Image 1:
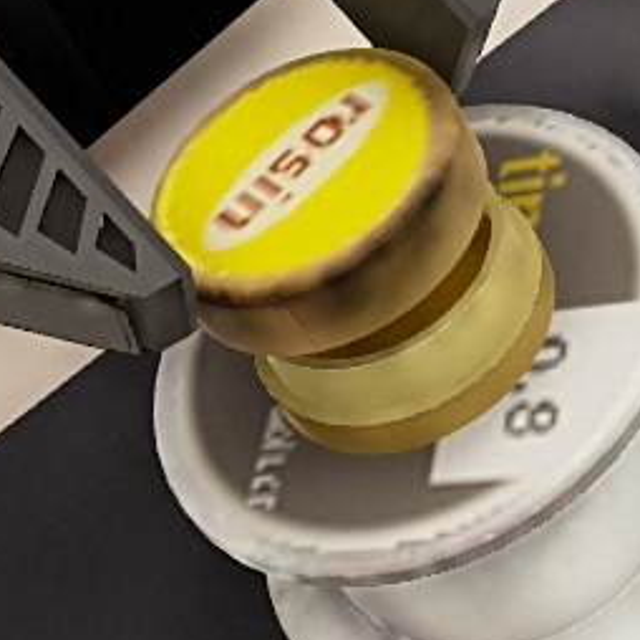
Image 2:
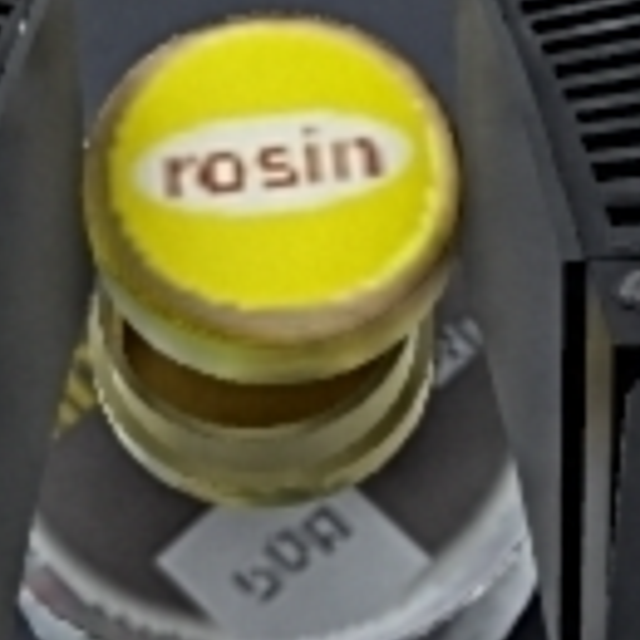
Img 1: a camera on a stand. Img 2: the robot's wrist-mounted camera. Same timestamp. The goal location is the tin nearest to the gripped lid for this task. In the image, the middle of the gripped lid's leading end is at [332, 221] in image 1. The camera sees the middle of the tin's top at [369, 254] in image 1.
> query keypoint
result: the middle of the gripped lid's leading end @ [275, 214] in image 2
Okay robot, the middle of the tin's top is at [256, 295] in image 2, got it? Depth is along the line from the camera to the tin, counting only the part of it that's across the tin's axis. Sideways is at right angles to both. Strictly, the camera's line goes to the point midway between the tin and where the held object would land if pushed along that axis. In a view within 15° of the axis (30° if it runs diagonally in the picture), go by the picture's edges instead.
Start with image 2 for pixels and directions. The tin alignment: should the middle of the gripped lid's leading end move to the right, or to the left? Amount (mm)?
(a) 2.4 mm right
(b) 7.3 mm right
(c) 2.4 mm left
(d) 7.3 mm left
c
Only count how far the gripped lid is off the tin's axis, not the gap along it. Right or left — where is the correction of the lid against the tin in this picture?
Left
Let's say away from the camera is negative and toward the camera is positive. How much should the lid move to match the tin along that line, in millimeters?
+2.5 mm
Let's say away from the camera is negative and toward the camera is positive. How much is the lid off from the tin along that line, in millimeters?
-2.5 mm
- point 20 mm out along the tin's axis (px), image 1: [284, 108]
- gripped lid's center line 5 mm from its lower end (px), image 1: [309, 185]
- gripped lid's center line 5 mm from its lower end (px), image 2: [273, 184]
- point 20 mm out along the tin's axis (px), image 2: [239, 174]
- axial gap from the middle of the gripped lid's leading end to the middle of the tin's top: 8.7 mm
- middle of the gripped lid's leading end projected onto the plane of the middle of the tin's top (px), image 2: [281, 265]
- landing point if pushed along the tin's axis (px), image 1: [367, 282]
